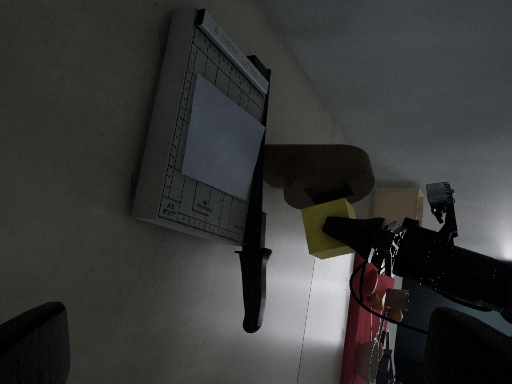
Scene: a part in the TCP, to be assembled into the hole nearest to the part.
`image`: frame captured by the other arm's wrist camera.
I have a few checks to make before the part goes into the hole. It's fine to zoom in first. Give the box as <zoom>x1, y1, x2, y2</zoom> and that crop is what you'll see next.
<zoom>240, 130, 380, 270</zoom>
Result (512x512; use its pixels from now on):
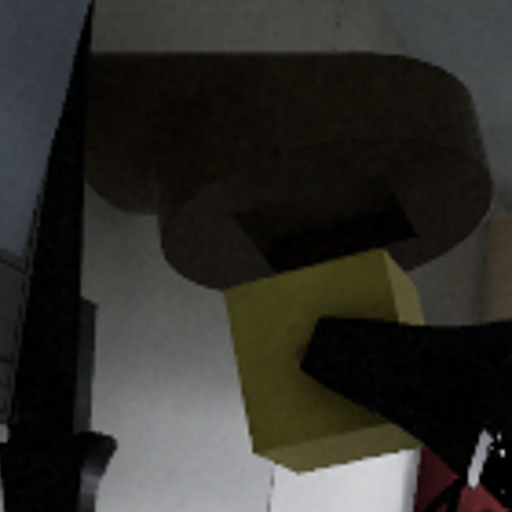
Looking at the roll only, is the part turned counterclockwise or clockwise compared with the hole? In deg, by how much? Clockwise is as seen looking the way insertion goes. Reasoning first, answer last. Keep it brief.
Across its leading end, its midline runs from [246, 306] to [400, 267]
Matched to the hole, that would run from [246, 306] to [400, 267]
So it's rolled about 0°
=> 0°
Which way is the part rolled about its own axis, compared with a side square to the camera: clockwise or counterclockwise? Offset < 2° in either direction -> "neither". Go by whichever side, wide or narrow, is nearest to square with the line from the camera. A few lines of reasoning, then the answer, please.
Across its leading end, its midline runs from [246, 306] to [400, 267]
Square to the camera, that would run from [243, 302] to [402, 271]
So it's rolled about 11° counterclockwise
=> Counterclockwise
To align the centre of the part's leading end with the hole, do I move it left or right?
Right
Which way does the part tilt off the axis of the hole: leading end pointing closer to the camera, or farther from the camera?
Closer
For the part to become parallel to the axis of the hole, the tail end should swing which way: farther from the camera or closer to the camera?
Closer
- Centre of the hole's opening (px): [326, 225]
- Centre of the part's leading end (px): [322, 287]
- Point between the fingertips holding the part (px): [338, 358]
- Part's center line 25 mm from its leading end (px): [335, 352]
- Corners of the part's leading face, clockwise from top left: [222, 288], [383, 247], [416, 285], [268, 322]
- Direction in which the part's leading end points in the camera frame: [-0.15, -0.93, 0.33]
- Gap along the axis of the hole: 37.5 mm
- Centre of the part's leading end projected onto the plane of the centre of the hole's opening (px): [305, 198]
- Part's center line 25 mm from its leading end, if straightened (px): [333, 349]
